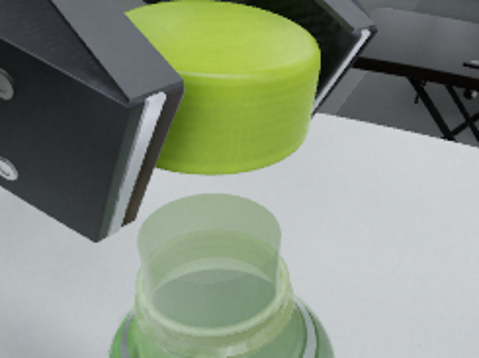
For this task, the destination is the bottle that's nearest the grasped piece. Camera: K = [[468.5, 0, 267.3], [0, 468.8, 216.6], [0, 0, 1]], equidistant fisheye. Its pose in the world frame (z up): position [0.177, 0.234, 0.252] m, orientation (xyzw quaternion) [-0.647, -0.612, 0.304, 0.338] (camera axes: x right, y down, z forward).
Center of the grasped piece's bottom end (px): (203, 110)
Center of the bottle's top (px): (208, 232)
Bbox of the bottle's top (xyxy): [137, 193, 281, 283]
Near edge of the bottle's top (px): (212, 283)
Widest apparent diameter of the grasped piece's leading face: 212 px
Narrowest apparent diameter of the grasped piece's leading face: 108 px
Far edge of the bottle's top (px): (206, 193)
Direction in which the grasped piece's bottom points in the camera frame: [-0.13, 0.73, 0.67]
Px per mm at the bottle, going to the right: 5.6
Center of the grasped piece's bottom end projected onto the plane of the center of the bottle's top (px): (211, 246)
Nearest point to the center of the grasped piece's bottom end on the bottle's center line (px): (200, 100)

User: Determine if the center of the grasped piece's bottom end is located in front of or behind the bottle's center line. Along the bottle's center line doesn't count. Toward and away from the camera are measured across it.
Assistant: In front

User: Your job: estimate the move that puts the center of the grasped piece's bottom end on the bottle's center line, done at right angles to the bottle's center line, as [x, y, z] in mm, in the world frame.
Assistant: [-3.9, -0.7, 0.0]

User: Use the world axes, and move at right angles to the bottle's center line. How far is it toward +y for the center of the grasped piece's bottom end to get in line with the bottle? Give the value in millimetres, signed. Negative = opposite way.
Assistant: -0.7

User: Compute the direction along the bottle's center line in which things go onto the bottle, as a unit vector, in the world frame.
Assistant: [0.00, 0.00, -1.00]

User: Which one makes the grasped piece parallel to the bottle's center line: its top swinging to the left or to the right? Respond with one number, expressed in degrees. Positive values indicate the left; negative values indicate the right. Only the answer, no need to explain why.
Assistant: 6

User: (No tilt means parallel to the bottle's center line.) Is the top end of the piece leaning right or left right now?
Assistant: Right

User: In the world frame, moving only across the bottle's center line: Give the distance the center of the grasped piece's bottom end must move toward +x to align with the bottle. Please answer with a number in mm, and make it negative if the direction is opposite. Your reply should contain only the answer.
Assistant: -3.9

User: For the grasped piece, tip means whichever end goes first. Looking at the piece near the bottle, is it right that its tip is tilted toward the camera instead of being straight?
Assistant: No

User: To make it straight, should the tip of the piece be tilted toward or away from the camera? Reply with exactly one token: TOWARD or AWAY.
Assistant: TOWARD
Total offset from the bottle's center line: 3.9 mm
